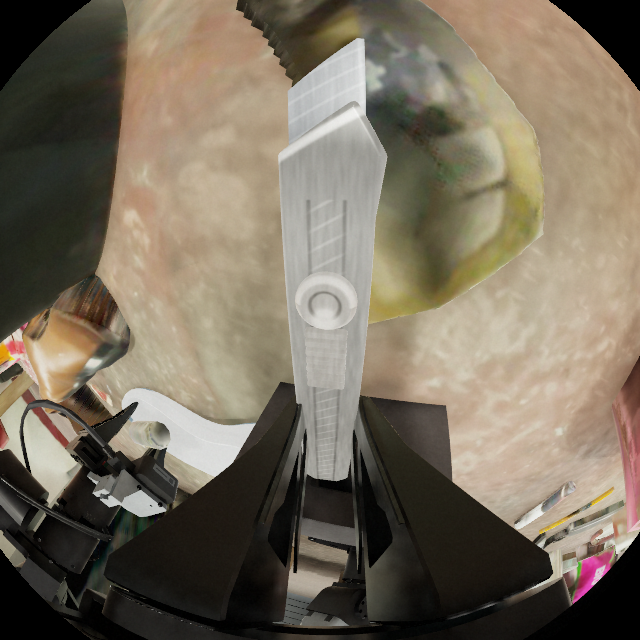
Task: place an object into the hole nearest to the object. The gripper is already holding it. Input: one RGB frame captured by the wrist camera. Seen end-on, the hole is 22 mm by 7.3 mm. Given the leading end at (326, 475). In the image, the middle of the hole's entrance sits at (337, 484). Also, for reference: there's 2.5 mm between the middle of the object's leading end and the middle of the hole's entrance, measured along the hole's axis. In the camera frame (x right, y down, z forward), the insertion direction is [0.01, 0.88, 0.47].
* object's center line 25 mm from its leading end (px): (327, 451)
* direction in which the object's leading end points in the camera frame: [0.01, 0.85, 0.53]
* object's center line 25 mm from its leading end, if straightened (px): (326, 448)
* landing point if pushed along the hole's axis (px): (326, 477)
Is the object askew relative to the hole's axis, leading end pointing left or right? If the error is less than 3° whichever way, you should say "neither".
neither
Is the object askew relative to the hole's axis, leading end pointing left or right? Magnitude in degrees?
1° left
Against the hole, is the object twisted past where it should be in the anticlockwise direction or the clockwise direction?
anticlockwise
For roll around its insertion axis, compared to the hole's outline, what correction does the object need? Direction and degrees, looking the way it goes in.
Clockwise 6°
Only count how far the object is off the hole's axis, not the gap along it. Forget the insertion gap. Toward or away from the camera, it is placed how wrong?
Too far away from the camera
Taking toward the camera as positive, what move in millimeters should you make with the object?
3.8 mm
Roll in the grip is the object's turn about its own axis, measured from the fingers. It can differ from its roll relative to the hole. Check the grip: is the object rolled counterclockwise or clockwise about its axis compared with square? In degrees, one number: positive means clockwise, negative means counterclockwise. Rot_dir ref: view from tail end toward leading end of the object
8
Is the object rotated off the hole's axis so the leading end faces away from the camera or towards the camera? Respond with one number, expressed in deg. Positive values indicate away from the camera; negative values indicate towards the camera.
4
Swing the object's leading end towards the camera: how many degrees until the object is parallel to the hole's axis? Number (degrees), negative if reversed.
4
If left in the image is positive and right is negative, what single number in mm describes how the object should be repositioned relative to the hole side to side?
-5.8 mm
